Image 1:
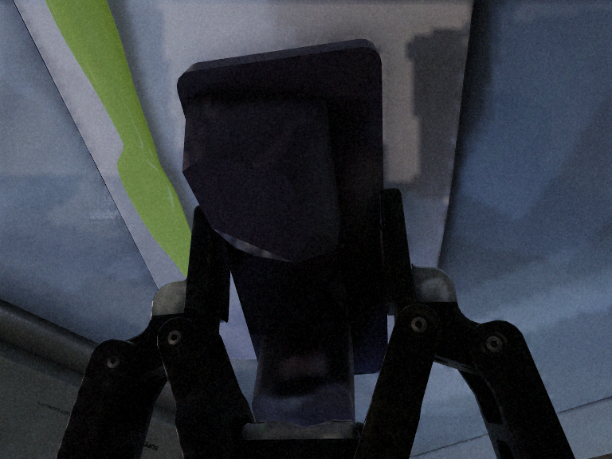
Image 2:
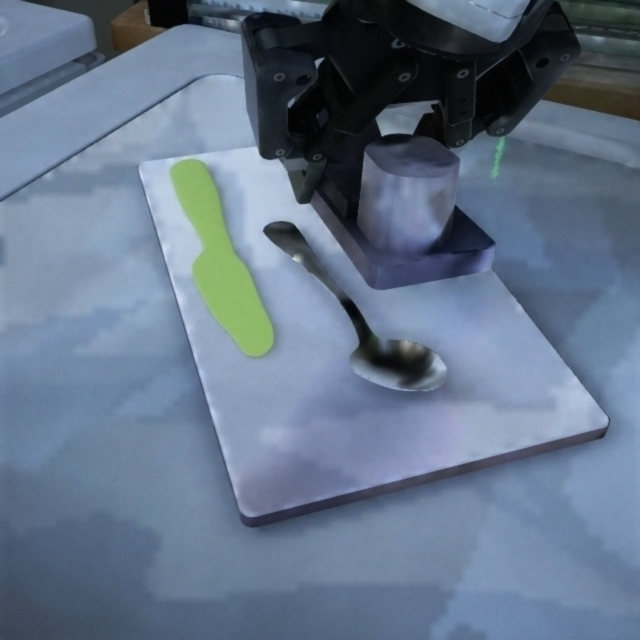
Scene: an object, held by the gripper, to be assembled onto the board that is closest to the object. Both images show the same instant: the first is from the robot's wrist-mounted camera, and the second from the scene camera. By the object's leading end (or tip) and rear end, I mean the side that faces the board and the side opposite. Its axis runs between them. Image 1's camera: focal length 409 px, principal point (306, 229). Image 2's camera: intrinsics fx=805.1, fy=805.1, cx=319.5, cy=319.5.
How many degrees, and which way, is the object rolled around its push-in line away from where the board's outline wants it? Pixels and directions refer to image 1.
2° counterclockwise.
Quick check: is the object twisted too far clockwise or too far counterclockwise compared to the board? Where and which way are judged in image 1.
counterclockwise
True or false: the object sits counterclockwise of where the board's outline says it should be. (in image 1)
True.
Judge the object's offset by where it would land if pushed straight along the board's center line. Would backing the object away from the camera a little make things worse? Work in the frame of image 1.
No
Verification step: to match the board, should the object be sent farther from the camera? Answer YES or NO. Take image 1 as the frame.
YES
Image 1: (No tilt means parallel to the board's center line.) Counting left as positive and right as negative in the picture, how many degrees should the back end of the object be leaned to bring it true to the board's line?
3°
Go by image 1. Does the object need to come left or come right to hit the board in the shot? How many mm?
Left, 19 mm
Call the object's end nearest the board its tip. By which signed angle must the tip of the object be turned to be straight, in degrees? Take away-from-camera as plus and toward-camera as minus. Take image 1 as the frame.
-5°
